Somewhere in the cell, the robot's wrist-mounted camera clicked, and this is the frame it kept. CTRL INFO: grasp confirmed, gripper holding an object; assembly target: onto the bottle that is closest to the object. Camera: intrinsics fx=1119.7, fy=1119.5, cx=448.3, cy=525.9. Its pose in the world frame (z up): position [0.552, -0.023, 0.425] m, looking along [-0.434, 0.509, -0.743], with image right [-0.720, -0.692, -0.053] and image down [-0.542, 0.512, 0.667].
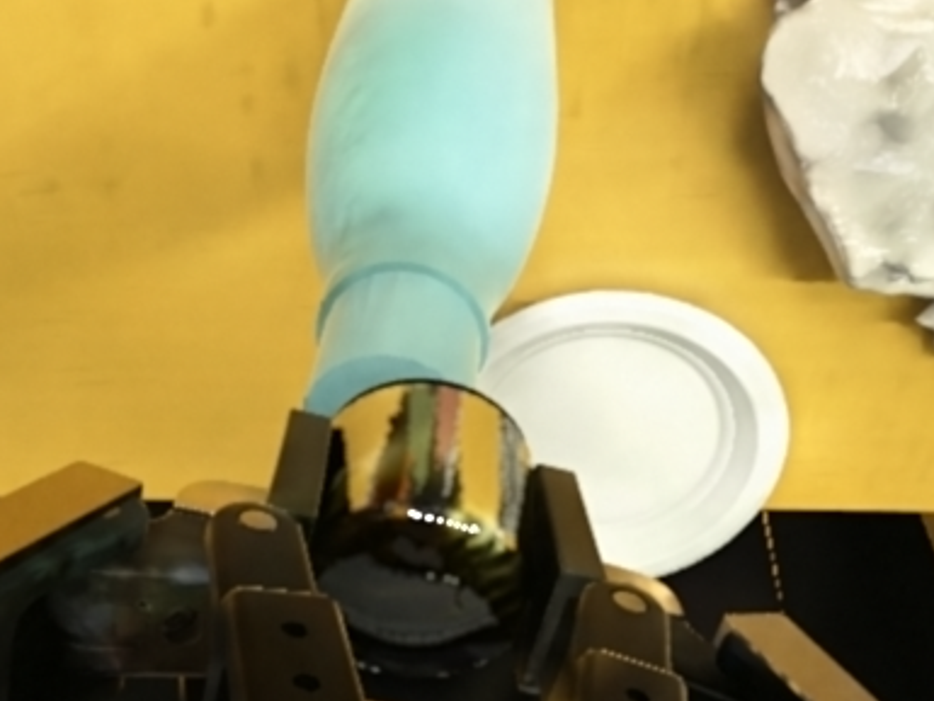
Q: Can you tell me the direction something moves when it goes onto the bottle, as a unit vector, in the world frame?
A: [0.00, 0.00, -1.00]
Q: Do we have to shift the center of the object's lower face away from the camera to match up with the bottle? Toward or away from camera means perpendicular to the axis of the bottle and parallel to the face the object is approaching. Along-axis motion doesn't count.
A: yes
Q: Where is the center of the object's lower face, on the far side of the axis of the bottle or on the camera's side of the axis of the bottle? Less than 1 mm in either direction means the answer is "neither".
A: camera's side
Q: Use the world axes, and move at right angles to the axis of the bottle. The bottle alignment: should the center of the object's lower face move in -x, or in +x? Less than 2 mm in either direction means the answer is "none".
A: +x
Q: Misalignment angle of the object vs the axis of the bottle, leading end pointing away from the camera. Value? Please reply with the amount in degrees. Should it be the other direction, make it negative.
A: 0
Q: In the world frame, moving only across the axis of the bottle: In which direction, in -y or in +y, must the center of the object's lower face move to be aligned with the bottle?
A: +y
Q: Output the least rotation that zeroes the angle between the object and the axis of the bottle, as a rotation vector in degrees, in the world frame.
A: [0, 0, 0]
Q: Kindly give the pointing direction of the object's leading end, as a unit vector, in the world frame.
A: [0.00, 0.00, -1.00]
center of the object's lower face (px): (425,463)
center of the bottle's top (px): (387,429)
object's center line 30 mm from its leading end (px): (412,585)
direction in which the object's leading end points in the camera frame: [0.05, -0.66, 0.75]
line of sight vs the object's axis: 39°
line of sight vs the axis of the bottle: 37°
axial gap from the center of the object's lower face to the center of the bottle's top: 14.2 mm
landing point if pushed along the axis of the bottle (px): (430,414)
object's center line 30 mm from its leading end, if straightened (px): (412,585)
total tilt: 0°
